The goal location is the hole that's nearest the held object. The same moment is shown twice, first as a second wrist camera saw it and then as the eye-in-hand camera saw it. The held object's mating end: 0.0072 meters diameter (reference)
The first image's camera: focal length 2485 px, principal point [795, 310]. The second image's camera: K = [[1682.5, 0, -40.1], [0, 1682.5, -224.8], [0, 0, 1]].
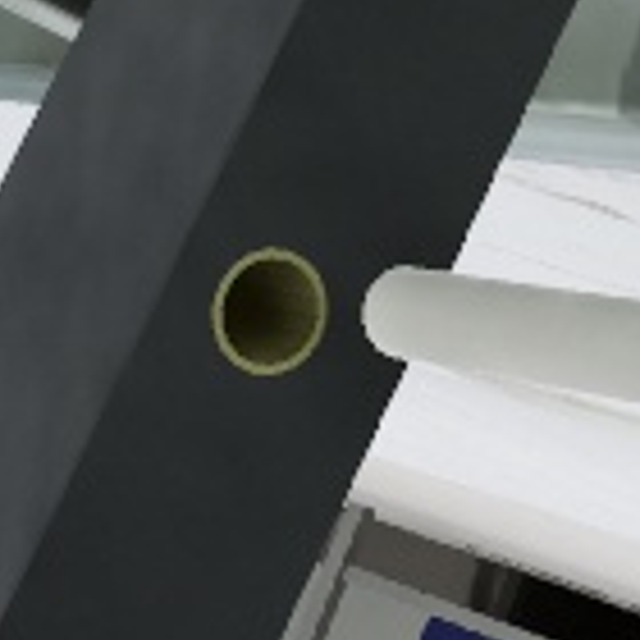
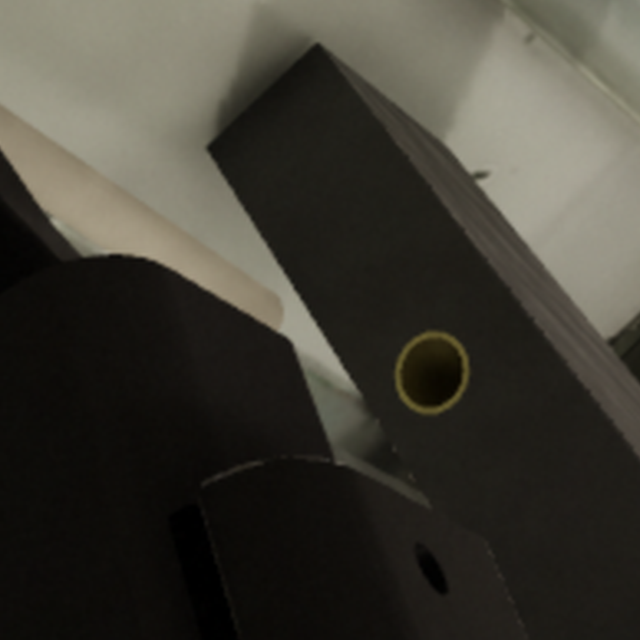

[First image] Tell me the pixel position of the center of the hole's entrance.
[270, 311]
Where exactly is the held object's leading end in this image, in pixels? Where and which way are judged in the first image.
[398, 311]
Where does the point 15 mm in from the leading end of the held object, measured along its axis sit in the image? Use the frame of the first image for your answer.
[508, 329]
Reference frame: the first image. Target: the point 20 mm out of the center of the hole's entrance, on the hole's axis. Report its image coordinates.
[386, 339]
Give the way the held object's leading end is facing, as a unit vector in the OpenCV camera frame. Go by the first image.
[-0.66, -0.09, 0.75]
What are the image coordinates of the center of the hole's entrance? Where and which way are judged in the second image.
[431, 372]
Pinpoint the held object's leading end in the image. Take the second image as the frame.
[263, 319]
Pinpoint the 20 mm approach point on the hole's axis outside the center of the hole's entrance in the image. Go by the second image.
[353, 320]
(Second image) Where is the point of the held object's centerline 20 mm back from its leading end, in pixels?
[169, 256]
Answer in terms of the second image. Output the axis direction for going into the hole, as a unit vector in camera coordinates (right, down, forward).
[0.66, 0.53, 0.53]
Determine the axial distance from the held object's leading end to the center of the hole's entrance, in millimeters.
31
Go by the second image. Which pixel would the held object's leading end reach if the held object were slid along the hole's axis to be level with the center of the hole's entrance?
[391, 400]
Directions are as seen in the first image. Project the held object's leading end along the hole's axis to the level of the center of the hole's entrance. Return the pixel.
[212, 270]
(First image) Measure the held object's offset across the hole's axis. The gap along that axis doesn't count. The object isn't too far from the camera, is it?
No, it isn't.
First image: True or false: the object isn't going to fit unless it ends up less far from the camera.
False
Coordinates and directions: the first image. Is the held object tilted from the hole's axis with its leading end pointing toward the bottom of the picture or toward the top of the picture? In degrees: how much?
2 deg down
